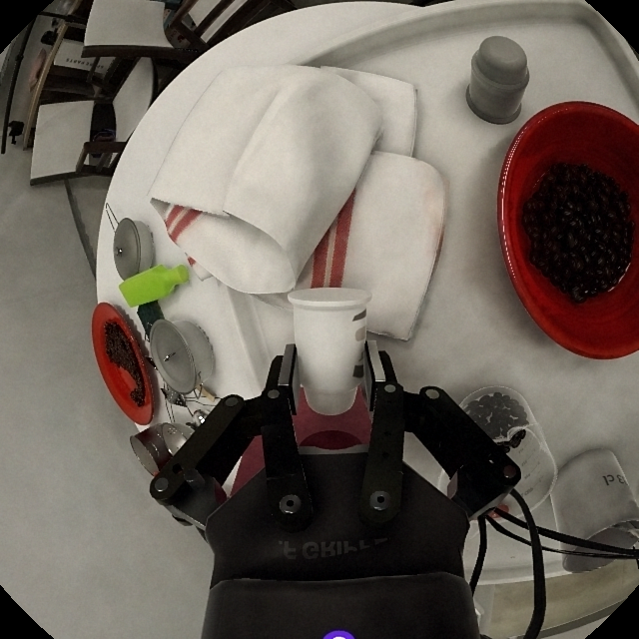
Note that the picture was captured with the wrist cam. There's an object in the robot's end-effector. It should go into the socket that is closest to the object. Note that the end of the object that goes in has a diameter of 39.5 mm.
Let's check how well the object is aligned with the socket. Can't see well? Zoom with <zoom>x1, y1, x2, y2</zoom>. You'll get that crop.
<zoom>130, 220, 460, 550</zoom>
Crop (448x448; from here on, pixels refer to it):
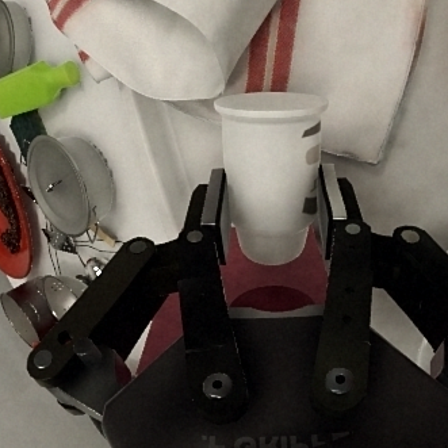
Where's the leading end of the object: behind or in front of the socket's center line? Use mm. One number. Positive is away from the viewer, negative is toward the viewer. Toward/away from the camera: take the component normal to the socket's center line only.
11
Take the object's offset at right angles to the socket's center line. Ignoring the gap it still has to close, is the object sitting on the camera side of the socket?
No
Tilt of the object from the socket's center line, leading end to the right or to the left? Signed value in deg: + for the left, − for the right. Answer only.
1
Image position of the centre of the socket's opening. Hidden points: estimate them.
(272, 311)
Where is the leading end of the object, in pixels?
(272, 253)
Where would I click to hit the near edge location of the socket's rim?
(273, 342)
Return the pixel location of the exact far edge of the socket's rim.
(271, 285)
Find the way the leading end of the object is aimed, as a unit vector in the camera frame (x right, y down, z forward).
[0.02, 0.97, 0.25]
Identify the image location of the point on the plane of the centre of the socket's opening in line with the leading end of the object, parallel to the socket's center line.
(273, 298)
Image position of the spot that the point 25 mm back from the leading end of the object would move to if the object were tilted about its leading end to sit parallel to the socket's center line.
(270, 204)
